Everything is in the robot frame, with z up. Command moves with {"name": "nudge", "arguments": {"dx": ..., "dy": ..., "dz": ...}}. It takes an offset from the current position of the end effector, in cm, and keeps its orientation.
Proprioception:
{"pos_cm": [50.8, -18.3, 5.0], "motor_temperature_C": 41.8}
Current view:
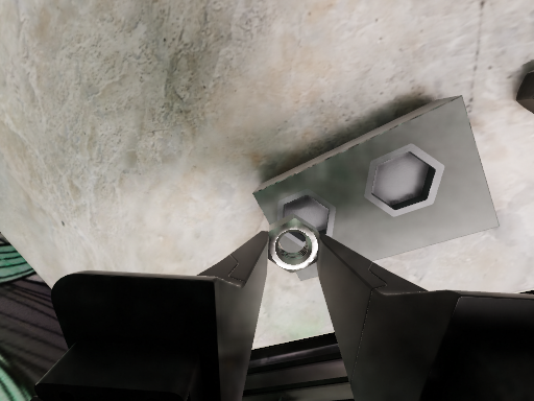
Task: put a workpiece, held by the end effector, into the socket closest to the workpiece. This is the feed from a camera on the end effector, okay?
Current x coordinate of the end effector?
50.8 cm
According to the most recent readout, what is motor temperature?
41.8 C
